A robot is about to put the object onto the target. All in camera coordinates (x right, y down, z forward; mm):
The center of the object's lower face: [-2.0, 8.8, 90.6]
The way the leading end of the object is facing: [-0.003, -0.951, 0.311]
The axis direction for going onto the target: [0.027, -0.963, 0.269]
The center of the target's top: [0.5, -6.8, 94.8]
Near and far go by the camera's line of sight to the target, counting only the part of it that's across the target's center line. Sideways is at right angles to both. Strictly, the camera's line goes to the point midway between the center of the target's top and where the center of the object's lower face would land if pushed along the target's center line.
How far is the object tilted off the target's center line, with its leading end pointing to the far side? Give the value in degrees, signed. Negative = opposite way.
2
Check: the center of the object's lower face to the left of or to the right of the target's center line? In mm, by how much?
2.1 mm left
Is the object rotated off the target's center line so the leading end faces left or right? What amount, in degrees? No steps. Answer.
2° left
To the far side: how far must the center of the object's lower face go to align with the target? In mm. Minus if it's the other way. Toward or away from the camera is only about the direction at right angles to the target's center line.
-0.2
